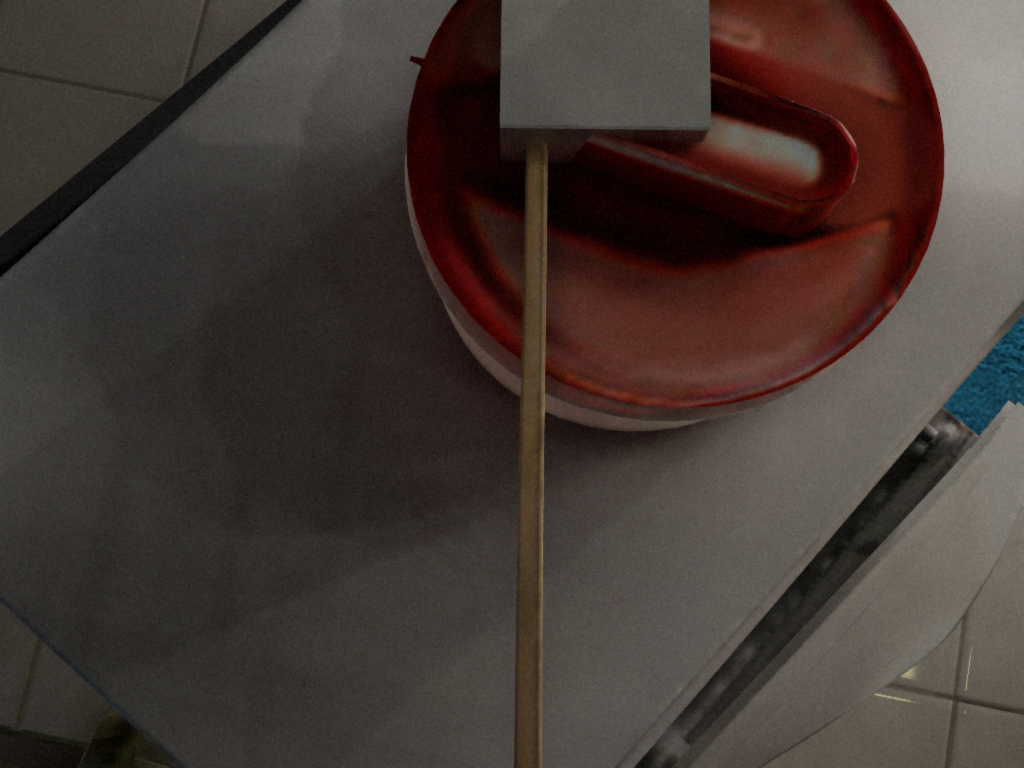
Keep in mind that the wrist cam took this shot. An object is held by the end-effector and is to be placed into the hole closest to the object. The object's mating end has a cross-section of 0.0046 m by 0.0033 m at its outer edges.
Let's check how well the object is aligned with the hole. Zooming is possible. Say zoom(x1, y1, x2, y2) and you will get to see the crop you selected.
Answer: zoom(450, 80, 630, 260)
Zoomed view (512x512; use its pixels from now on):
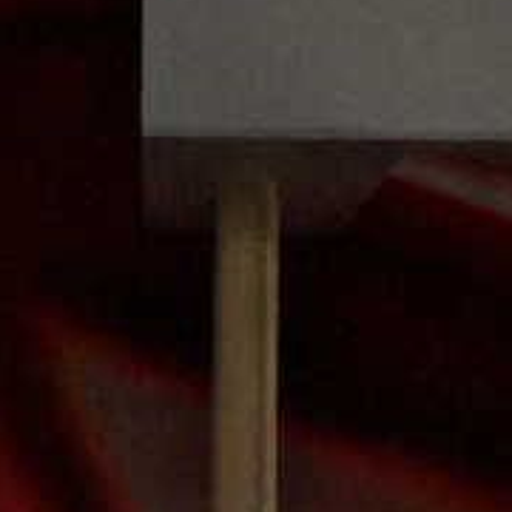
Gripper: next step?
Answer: Tilt the object's back end 7.6° farther from the camera, pivoting on its leading end. Roll it 7.3° clockwise, as seen from its back end. Move the object 6 mm farther from the camera. Then slide it straight in.
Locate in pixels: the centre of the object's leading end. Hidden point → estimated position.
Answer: (246, 192)
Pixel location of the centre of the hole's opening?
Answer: (241, 210)
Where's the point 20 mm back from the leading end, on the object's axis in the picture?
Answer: (244, 438)
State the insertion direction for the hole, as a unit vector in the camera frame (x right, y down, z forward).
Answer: [0.01, -0.99, 0.13]
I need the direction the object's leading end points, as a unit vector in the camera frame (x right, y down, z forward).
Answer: [0.02, -0.96, 0.26]
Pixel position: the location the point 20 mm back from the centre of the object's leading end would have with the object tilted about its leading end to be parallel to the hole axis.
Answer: (244, 451)
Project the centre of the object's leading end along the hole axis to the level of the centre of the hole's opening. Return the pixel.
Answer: (246, 177)
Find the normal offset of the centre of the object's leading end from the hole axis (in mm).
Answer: 6 mm
